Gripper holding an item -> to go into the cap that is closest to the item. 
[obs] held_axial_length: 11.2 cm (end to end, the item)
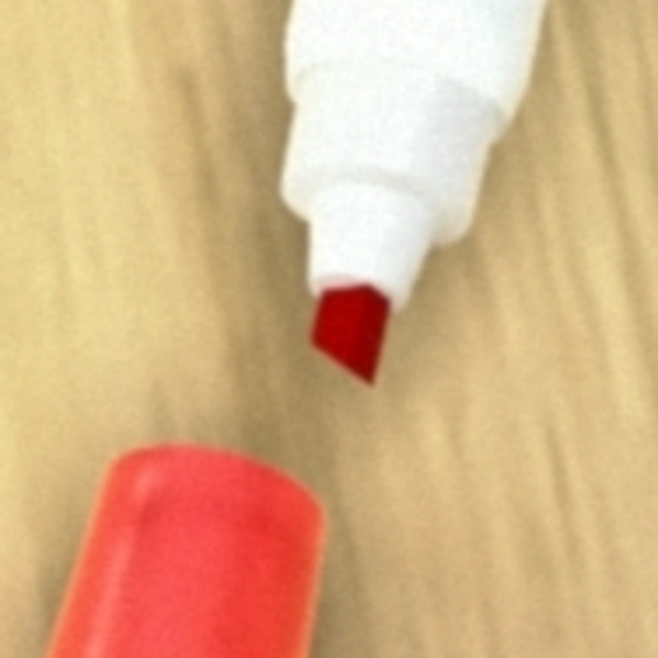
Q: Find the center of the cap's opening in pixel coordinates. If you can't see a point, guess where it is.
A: (216, 497)

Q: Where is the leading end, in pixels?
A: (347, 382)

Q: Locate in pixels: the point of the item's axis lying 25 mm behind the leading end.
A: (419, 44)

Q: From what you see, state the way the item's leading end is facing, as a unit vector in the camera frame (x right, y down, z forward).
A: [-0.22, 0.90, -0.37]

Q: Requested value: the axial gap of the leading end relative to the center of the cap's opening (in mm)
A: 6 mm

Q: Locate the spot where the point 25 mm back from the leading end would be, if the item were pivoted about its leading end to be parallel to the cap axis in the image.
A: (419, 54)

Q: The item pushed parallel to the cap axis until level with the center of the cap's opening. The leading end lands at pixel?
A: (328, 469)

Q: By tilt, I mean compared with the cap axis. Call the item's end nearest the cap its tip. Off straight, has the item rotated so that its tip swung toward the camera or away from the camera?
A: Away from the camera

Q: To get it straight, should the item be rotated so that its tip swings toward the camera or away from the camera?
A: Toward the camera

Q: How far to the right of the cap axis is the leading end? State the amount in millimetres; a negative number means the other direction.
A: 7

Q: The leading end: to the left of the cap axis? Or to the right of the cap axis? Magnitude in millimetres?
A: right, 7 mm

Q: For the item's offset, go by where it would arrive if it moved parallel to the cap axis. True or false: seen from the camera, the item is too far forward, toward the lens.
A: True

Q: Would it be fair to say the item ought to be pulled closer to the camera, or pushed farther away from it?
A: pushed
